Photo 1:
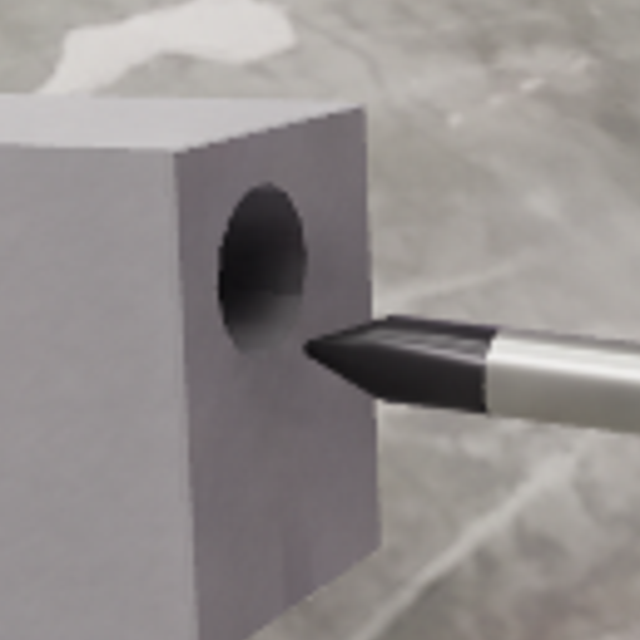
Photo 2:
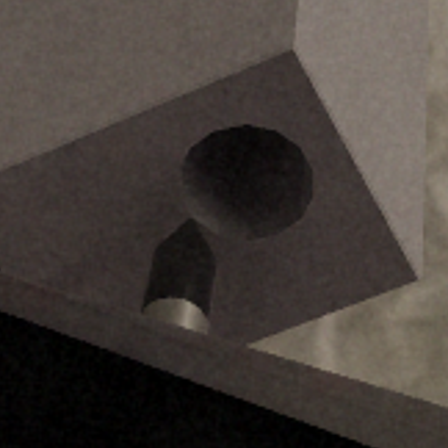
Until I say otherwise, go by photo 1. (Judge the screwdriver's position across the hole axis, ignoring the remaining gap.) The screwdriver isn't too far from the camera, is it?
Yes, it is.

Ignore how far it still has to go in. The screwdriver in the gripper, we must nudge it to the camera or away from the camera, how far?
To the camera, 1 mm.

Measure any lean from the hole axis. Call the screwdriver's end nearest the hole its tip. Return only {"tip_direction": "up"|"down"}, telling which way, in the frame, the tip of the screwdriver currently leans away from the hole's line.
{"tip_direction": "up"}

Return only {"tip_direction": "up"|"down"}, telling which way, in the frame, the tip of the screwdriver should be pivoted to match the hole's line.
{"tip_direction": "down"}

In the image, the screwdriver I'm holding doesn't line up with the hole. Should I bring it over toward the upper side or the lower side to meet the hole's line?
upper

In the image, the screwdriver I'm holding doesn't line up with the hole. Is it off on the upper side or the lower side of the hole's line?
lower

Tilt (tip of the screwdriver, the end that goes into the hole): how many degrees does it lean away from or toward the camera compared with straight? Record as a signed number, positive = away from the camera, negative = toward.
-3°
